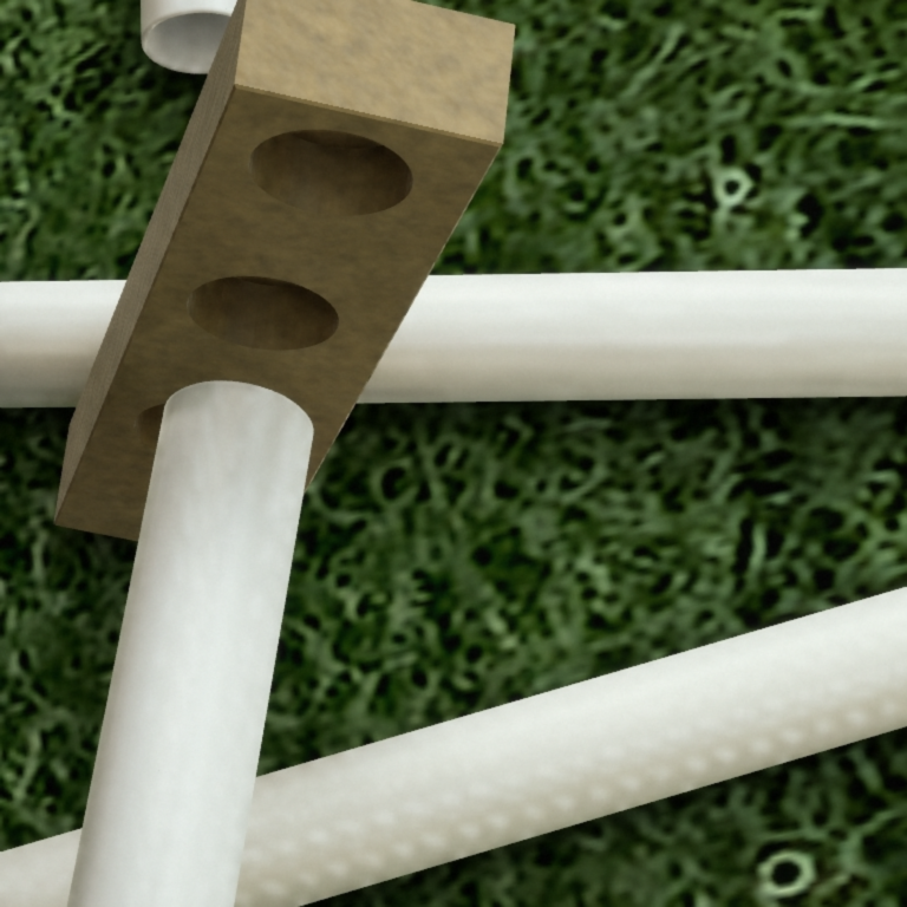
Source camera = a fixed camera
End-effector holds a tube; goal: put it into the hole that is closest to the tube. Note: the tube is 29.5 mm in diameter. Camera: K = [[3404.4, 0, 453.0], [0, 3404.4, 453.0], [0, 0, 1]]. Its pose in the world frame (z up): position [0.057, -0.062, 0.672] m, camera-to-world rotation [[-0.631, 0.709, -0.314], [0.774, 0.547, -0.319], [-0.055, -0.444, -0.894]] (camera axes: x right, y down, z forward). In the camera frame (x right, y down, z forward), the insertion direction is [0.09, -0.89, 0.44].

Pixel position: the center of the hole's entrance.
(262, 313)
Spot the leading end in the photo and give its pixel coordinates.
(239, 420)
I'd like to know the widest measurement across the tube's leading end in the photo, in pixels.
151 px
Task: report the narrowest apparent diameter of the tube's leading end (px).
76 px
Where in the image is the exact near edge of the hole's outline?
(267, 277)
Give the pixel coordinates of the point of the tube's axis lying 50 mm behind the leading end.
(198, 645)
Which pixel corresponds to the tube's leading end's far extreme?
(233, 457)
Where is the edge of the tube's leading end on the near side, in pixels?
(244, 381)
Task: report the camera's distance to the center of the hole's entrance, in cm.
67.8 cm
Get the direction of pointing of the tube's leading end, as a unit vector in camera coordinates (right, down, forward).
[0.12, -0.85, 0.51]
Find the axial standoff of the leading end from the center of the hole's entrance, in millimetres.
23.8 mm
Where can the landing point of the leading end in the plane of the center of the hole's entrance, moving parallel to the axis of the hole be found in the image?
(253, 314)
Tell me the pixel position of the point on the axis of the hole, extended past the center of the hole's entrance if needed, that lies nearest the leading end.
(248, 420)
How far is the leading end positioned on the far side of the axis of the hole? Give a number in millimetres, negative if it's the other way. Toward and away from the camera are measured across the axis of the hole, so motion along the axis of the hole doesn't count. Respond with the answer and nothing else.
0.6
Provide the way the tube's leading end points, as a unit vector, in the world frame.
[-0.84, -0.53, -0.08]
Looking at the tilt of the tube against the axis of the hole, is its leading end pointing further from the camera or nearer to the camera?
further
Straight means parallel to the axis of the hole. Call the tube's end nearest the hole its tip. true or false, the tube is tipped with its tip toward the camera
false
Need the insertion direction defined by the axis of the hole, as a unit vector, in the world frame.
[-0.83, -0.56, 0.00]
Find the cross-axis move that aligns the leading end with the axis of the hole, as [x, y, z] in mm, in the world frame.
[-1.0, 1.6, 0.3]
